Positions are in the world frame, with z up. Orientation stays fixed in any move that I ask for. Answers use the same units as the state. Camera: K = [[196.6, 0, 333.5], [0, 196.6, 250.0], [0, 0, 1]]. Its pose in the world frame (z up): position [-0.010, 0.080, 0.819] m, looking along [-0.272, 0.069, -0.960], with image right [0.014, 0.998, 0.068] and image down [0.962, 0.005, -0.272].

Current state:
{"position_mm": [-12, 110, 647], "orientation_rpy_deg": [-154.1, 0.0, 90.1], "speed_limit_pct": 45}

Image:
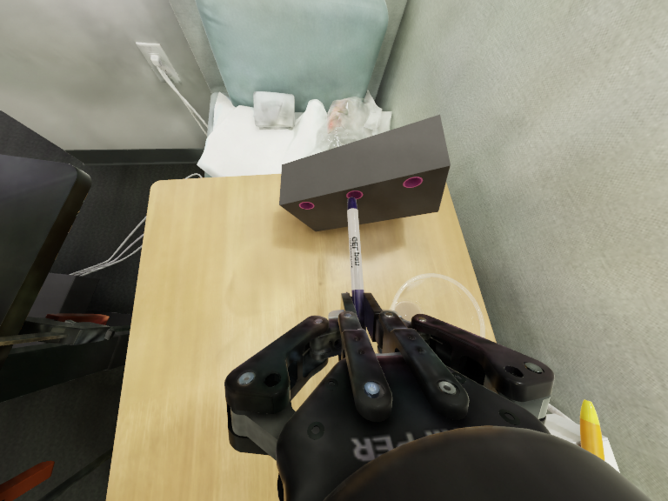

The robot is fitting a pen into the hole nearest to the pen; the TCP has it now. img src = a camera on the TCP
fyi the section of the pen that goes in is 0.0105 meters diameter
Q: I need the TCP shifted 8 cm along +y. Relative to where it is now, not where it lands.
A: [0, 80, 0]
